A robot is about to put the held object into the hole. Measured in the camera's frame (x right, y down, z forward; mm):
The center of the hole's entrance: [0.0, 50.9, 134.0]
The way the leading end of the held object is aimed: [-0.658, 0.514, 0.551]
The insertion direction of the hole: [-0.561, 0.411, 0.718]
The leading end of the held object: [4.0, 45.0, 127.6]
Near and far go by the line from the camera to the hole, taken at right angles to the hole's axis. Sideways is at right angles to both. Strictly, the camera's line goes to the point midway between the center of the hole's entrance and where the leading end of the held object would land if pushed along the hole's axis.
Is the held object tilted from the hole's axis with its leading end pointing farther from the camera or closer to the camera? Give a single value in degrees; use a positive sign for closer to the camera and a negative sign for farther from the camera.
10
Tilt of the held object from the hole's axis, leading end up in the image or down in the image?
Down
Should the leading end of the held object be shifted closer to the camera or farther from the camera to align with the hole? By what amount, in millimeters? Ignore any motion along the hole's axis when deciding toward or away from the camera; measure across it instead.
0.8 mm farther
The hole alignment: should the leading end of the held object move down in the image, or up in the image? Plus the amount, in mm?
2.4 mm down
